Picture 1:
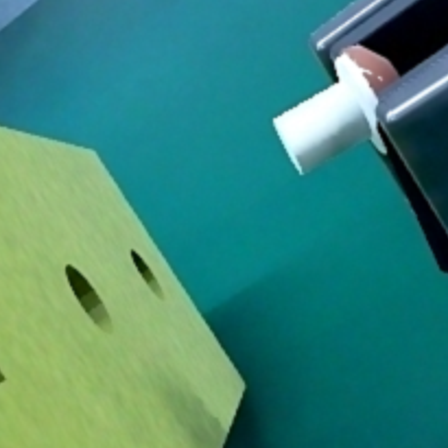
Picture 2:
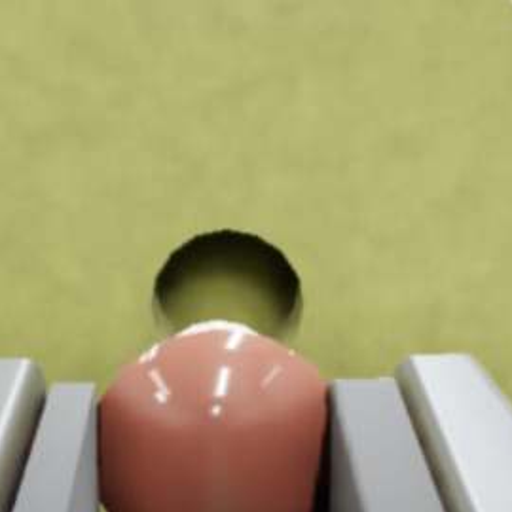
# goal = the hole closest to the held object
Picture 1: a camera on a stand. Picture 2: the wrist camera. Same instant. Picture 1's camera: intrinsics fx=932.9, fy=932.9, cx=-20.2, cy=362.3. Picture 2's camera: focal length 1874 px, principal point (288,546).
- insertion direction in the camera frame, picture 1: [-0.78, 0.51, 0.36]
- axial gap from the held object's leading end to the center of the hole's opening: 28.0 mm
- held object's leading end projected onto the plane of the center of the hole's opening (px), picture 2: (218,265)
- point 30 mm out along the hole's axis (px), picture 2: (229,443)
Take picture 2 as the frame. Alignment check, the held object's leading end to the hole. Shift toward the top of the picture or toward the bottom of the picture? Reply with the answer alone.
down
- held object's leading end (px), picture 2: (218,382)
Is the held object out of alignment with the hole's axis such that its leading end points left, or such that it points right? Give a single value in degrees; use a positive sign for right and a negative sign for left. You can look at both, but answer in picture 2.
0
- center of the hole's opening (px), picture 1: (89,299)
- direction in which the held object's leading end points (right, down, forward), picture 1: [-0.84, 0.45, 0.31]
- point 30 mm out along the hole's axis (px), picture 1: (314,152)
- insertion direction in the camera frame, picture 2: [-0.03, -0.36, 0.93]
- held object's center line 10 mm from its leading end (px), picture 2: (220,461)
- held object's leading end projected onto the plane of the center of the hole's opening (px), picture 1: (77,287)
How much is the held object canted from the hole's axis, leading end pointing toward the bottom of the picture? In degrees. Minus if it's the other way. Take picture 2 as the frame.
-6
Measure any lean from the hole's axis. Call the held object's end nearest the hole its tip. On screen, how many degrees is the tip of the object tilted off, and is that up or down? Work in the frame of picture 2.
6°, up
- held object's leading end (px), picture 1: (287,147)
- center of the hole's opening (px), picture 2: (227,305)
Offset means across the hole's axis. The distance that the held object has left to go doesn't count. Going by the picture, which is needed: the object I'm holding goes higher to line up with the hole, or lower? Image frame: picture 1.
lower
